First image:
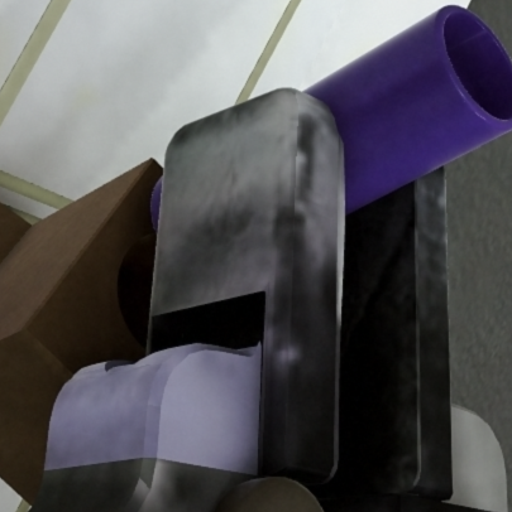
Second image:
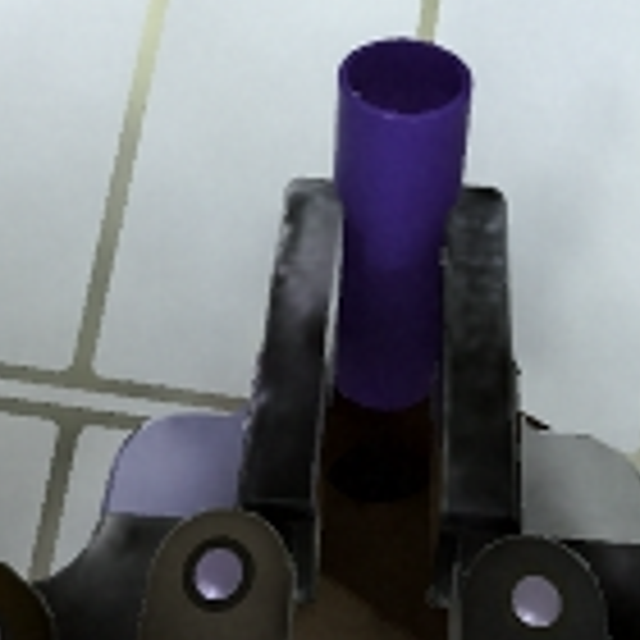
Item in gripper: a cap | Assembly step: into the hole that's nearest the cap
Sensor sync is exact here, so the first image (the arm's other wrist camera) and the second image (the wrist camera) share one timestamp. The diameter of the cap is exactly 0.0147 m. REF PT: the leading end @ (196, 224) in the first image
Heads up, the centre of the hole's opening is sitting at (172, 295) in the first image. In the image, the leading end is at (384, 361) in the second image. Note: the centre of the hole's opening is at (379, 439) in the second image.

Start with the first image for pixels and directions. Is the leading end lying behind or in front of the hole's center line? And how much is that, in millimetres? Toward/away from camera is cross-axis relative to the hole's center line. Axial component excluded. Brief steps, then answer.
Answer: The first image: leading end at (196, 224), hole at (172, 295)
The second image: leading end at (384, 361), hole at (379, 439)
Let g be the gap along the axis, d the offset away from the first image's camera, and s the offset downward in the first image
s ≈ -6.7 mm
In the first image it looks 5.8 mm out along the axis: 0.63 g + 0.77 d + 0.03 s = 5.8
In the second image it looks 1.0 mm across the axis (right is positive): 0.89 d + 0.47 s = 1.0
Solving: g = 3.8 mm, d = 4.7 mm
Answer: behind, 4.7 mm
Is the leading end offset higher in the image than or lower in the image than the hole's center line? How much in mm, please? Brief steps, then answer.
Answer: Leading end at (196, 224), hole at (172, 295)
Gap along the axis ≈ 3.8 mm
Pushed straight in, it lands at (177, 233)
Its miss has a component of 55.0 px toward the top of the picture
Scale that way ≈ 8.17 px/mm
Offset = 55.0 / 8.17 = 6.7 mm
Answer: higher, 6.7 mm
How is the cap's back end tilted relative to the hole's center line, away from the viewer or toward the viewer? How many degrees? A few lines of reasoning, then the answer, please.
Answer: Leading end at (196, 224)
30 mm back along its center line: (378, 122)
If it were straight, that would be at (368, 141)
The difference has a component of 19.2 px away from the viewer
At about 5.76 px/mm, that's 19.2 / 5.76 = 3.3 mm
Its back end leans asin(3.3 / 30) = 6° that way, so its leading end points toward the viewer
Answer: away, 6°
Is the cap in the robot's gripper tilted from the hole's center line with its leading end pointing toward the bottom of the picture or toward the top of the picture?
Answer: down
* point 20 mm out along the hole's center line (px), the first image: (280, 250)
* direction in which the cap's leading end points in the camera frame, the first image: [-0.71, 0.45, 0.54]
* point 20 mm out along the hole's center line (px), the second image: (375, 337)
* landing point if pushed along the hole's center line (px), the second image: (384, 379)
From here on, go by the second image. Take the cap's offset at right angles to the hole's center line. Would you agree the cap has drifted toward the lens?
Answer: No
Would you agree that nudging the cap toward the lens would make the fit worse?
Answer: No
